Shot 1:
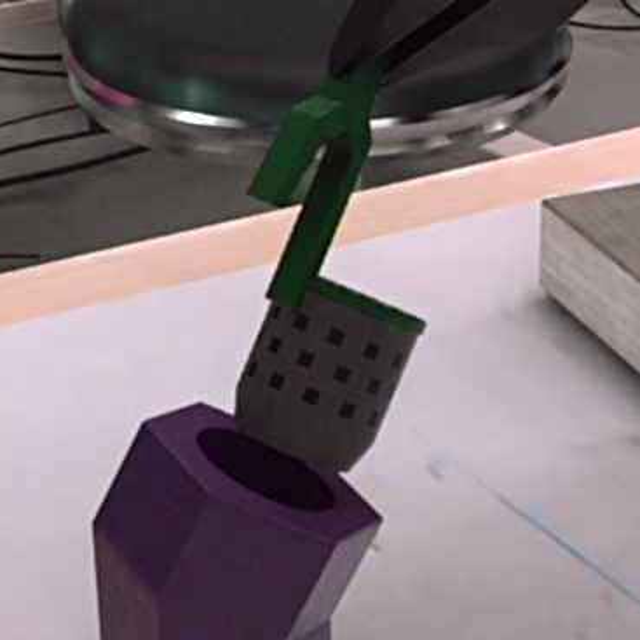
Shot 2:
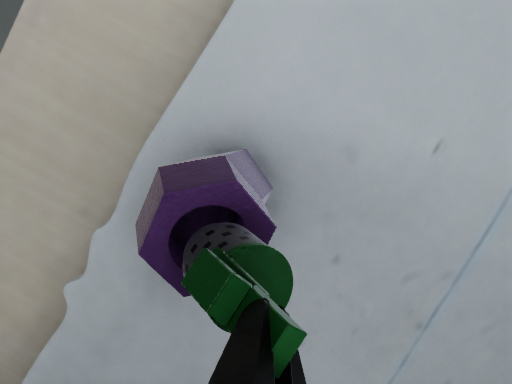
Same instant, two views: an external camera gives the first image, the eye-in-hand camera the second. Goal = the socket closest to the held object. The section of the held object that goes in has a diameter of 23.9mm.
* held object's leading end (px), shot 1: (290, 449)
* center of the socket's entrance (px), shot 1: (266, 469)
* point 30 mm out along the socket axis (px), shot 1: (349, 310)
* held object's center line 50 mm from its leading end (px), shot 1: (410, 161)
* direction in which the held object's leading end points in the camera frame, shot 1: [-0.38, 0.92, 0.06]
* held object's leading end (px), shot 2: (214, 254)
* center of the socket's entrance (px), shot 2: (209, 241)
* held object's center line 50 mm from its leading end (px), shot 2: (290, 330)
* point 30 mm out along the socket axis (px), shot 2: (227, 299)
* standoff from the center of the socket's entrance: 4.8 mm
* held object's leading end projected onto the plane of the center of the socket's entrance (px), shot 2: (212, 246)
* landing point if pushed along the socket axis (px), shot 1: (277, 474)
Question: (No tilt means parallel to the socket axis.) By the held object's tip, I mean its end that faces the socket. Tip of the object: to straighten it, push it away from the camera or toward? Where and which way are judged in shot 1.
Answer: Away
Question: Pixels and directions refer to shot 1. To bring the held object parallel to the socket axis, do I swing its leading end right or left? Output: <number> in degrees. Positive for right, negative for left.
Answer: -5
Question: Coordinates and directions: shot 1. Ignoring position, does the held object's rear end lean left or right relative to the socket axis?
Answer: left
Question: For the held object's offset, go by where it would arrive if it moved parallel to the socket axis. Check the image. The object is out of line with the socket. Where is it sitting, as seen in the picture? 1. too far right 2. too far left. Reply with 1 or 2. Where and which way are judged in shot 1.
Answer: 1
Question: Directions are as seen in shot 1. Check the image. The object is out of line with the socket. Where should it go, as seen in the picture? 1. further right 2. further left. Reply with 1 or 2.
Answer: 2
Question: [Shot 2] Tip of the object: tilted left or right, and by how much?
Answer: Left by 13°
